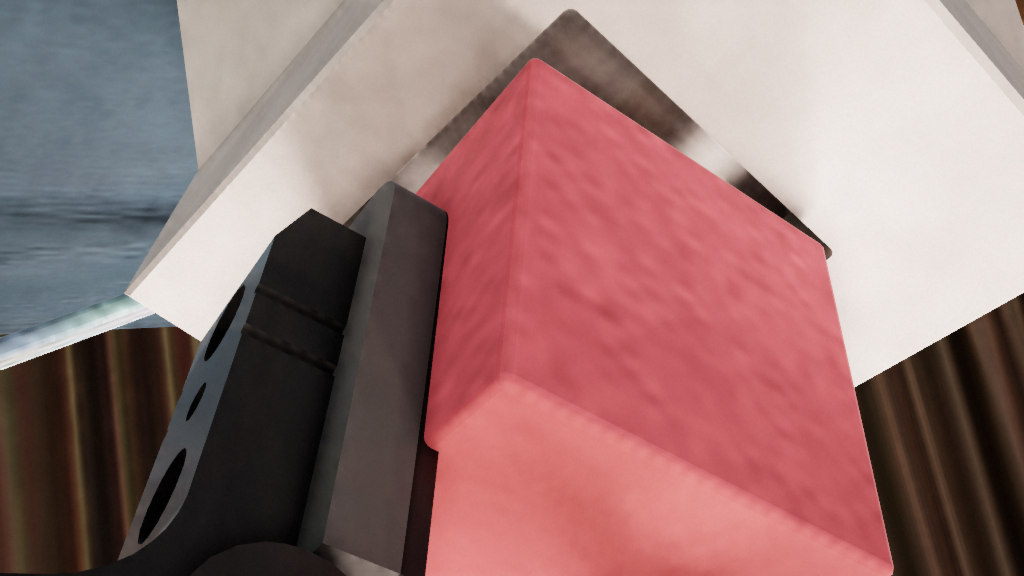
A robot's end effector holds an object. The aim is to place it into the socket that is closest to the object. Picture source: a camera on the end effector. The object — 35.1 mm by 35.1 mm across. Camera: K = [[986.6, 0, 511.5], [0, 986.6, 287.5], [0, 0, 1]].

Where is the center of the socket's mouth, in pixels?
(572, 249)
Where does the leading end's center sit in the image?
(571, 263)
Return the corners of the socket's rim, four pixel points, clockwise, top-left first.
(321, 244), (570, 4), (836, 253), (574, 424)
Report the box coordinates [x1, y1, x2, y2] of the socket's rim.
[321, 4, 836, 424]
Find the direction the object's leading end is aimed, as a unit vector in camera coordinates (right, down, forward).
[0.07, -0.71, 0.70]
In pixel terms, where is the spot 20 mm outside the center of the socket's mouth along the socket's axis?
(563, 387)
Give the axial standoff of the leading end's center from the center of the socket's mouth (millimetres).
2.7 mm
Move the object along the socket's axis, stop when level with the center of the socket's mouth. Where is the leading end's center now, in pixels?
(572, 247)
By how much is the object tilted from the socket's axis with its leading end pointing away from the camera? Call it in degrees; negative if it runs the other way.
-6
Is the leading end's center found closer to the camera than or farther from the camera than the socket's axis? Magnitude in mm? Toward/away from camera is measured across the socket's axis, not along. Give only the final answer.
Closer, 0.3 mm
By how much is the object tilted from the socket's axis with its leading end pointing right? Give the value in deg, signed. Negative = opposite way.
-1
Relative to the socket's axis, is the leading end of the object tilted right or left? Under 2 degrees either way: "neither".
neither
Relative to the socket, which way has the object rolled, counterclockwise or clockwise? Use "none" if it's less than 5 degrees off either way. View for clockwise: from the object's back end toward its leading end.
Counterclockwise
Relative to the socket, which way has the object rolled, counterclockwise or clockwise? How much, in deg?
Counterclockwise, 7 degrees
